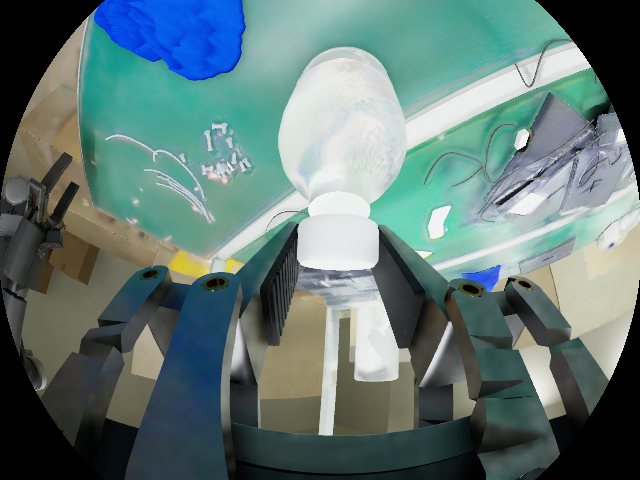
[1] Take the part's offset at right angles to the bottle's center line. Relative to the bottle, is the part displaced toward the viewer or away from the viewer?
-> Toward the viewer
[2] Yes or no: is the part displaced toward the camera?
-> Yes
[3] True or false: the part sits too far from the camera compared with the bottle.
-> False
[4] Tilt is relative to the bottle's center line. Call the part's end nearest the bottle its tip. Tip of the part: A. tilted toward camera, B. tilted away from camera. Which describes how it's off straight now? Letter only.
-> A
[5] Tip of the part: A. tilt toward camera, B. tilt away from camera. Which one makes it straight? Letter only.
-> B
